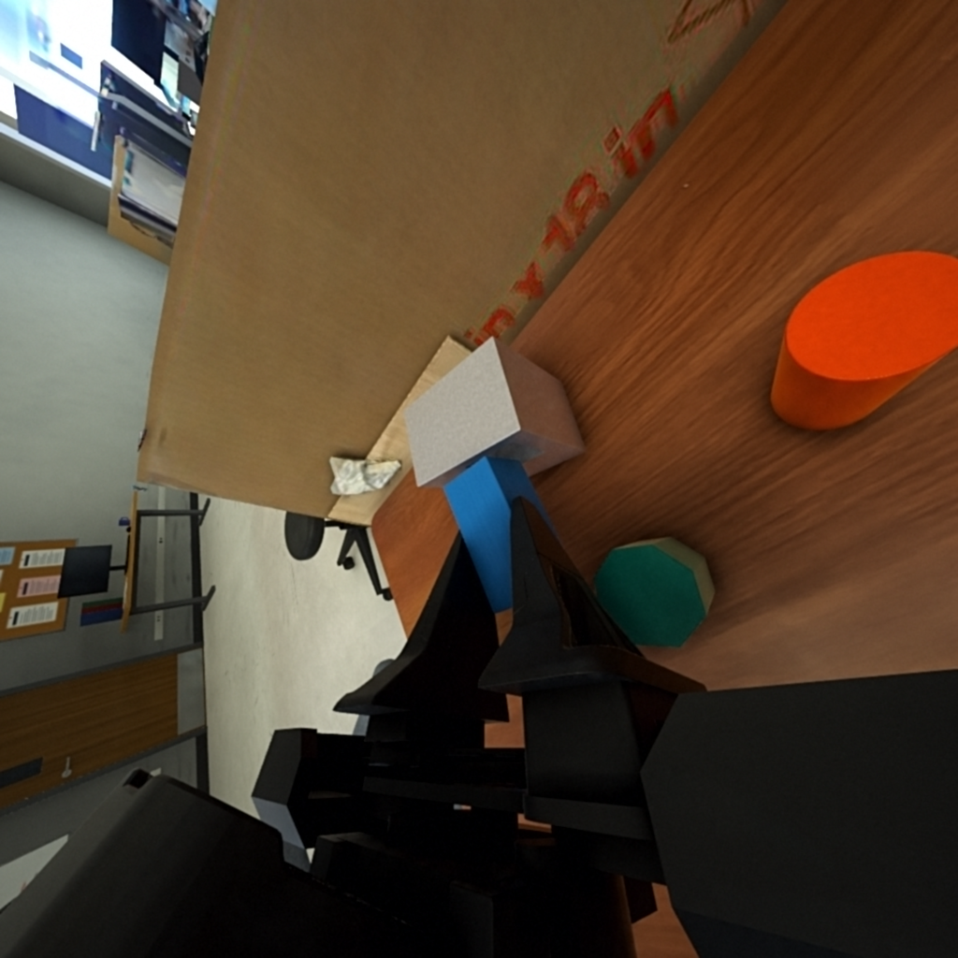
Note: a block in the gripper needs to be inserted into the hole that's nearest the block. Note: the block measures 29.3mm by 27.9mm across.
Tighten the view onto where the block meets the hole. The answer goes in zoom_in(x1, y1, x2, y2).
zoom_in(380, 360, 620, 600)
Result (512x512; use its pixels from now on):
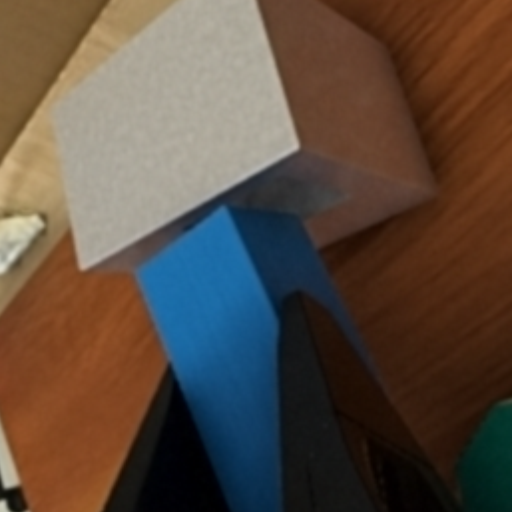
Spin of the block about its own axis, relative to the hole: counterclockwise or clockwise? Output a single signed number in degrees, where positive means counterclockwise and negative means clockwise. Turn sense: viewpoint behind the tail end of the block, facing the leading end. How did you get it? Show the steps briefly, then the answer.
Across its leading end, its midline runs from (176, 270) to (263, 207)
Matched to the hole, that would run from (177, 270) to (262, 207)
So it's rolled about 2° clockwise
Answer: -2
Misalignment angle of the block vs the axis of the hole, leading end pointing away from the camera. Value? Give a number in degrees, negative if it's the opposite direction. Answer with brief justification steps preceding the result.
If it were straight, the block would be seen about 73° from end-on
It's seen about 72° from end-on
Its tail end leans 73 - 72 = 1° towards the camera, so its leading end points away from the camera
Answer: 1
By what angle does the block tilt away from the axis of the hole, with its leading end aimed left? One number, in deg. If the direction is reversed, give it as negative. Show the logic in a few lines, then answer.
Leading end at (217, 240)
20 mm back along its center line: (254, 320)
If it were straight, that would be at (239, 326)
The difference has a component of 15.6 px right
At about 4.64 px/mm, that's 15.6 / 4.64 = 3.4 mm
Its tail end leans asin(3.4 / 20) = 10° that way, so its leading end points left
Answer: 10
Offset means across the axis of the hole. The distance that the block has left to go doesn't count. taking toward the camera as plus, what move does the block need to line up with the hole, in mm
-5.6 mm
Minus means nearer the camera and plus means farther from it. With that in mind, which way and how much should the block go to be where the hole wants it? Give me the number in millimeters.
+5.6 mm
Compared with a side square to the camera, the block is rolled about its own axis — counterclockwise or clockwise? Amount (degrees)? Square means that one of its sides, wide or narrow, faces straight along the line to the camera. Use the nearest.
Counterclockwise, 32°
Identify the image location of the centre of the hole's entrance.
(269, 212)
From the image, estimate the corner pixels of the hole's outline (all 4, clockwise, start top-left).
(180, 230), (281, 175), (355, 195), (260, 241)
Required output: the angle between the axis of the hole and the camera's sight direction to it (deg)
71°
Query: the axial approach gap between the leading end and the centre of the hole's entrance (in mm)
5.0 mm
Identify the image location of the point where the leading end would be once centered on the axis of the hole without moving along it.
(274, 232)
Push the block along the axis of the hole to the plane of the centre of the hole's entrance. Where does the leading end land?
(212, 219)
